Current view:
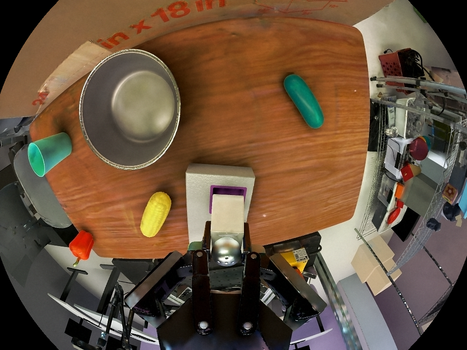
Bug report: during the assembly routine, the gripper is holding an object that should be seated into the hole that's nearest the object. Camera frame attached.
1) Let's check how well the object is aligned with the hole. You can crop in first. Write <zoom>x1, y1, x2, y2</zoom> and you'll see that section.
<zoom>180, 150, 300, 270</zoom>
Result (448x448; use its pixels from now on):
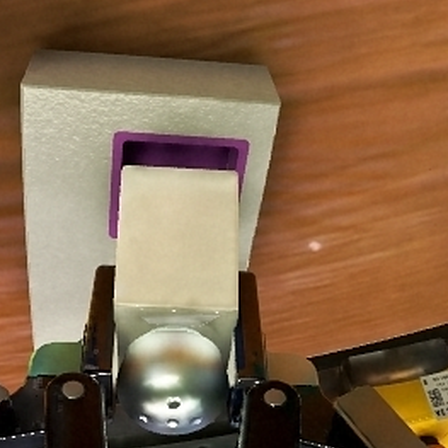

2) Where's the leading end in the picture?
(177, 213)

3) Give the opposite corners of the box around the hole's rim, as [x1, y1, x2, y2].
[117, 140, 239, 237]

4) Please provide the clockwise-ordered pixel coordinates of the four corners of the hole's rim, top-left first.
(122, 140), (239, 147), (224, 237), (117, 231)

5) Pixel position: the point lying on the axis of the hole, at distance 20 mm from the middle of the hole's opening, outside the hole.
(178, 230)

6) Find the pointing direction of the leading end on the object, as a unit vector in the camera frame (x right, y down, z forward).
[-0.01, -0.43, 0.90]

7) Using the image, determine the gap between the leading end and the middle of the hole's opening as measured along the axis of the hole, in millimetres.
8.9 mm

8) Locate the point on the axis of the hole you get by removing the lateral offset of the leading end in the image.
(177, 208)

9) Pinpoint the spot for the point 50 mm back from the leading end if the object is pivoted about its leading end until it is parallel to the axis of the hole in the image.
(185, 333)

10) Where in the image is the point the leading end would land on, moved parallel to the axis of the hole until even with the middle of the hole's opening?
(176, 197)

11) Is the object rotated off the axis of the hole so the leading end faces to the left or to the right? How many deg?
Right, 3°

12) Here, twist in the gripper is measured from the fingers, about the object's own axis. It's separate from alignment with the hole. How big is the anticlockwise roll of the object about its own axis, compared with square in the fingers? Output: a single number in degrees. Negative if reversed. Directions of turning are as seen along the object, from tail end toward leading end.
0

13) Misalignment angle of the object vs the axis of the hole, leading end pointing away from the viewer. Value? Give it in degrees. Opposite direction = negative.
2

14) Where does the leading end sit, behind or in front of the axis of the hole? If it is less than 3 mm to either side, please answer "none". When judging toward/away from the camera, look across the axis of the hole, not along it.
none

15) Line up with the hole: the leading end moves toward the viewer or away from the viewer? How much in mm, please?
Toward, 2.2 mm
